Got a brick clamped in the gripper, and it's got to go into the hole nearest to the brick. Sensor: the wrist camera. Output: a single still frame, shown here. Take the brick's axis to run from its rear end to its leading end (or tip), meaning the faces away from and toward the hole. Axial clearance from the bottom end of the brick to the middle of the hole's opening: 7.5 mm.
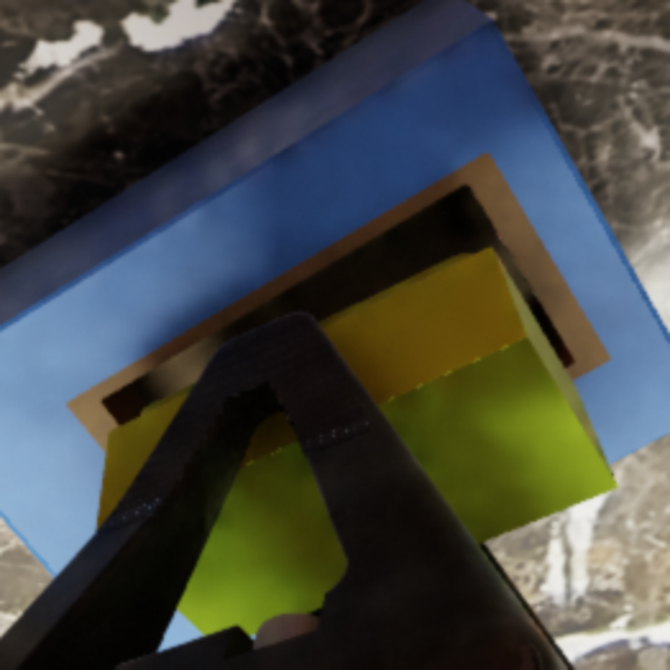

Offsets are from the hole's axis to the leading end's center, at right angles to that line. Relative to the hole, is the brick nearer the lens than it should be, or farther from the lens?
Nearer

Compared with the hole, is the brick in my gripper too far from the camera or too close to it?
It's too close to the camera.

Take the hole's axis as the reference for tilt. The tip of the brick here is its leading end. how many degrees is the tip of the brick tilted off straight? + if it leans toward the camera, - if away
+14°

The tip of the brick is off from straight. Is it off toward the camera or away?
toward

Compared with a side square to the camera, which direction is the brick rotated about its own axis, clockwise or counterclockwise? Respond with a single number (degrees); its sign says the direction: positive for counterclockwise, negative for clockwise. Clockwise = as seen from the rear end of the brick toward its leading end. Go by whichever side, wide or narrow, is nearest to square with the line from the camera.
23
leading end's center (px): (338, 387)
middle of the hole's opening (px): (337, 381)
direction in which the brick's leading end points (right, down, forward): [-0.04, -0.55, 0.84]
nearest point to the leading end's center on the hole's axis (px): (340, 405)
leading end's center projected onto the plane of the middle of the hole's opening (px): (334, 364)
